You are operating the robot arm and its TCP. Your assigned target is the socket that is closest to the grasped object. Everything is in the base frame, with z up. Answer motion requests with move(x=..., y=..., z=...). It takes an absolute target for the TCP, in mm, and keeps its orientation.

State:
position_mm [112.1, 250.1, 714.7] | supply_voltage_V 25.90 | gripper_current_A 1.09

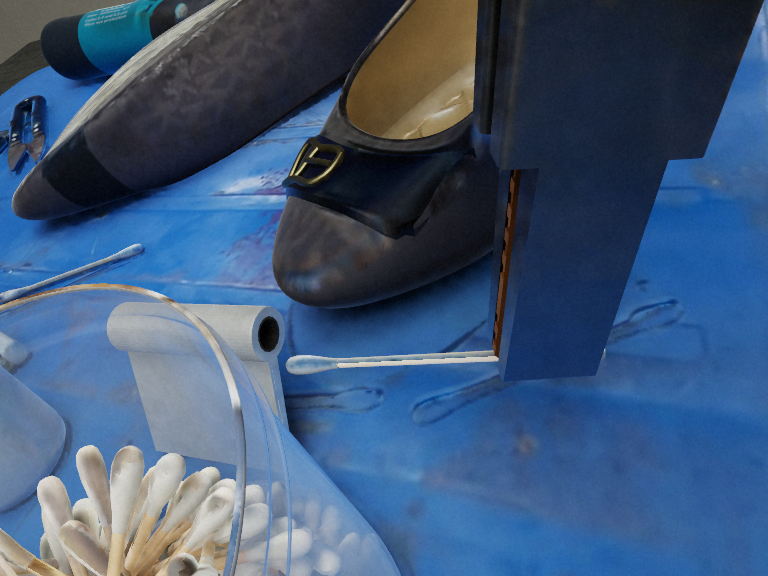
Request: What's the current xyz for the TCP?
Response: [112.1, 250.1, 714.7]
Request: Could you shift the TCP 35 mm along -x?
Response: move(x=77.1, y=250.1, z=714.7)
